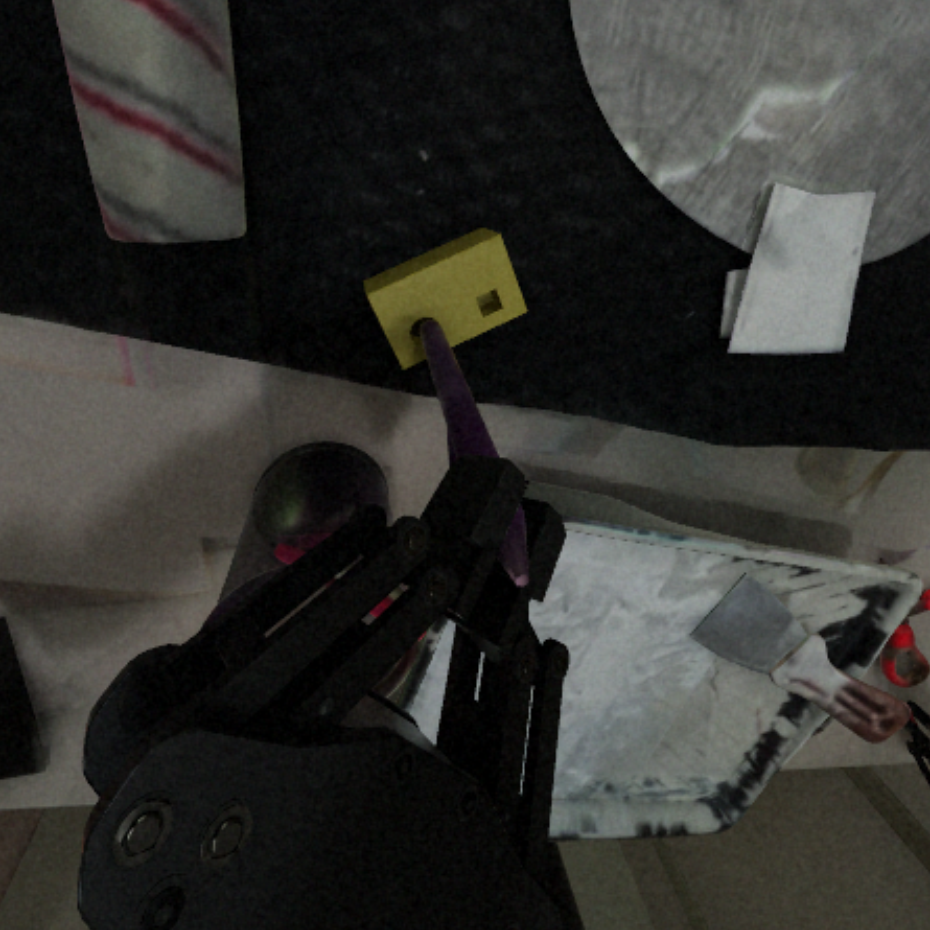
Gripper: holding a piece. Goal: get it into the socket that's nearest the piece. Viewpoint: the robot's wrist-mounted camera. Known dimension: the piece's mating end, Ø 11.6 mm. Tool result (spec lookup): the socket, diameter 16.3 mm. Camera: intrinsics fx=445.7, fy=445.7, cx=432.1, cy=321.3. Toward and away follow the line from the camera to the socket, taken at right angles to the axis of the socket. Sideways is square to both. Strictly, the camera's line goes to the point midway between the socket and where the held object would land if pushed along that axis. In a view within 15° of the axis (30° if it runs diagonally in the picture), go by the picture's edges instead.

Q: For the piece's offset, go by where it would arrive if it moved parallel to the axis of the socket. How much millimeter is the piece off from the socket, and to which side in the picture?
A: 2.7 mm to the right

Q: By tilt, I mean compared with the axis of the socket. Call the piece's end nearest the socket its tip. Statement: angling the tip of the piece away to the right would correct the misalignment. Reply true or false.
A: false

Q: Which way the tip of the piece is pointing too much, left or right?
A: It points too much to the right.

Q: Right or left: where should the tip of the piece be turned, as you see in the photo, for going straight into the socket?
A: left
